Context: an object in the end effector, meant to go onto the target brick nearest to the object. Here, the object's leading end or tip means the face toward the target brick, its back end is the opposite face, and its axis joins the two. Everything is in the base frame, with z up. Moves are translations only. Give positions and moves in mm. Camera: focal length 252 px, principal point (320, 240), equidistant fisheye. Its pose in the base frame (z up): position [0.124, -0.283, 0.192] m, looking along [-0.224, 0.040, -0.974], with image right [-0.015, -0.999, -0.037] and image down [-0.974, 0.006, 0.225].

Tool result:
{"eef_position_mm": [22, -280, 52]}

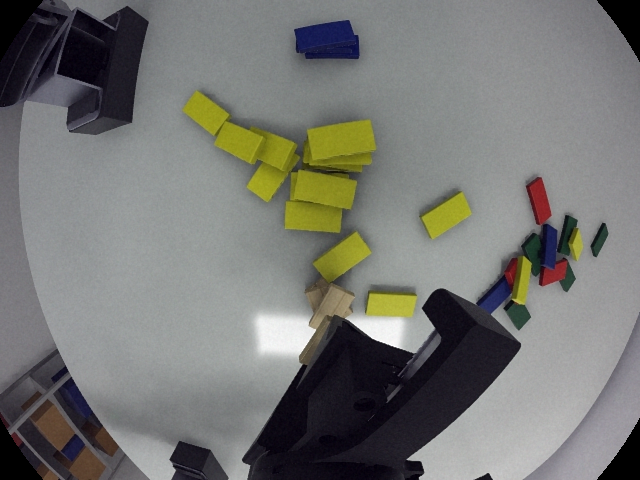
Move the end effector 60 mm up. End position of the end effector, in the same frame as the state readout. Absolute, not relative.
[22, -280, 112]
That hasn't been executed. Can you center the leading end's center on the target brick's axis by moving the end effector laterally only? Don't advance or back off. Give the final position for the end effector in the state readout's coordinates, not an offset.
[27, -284, 52]
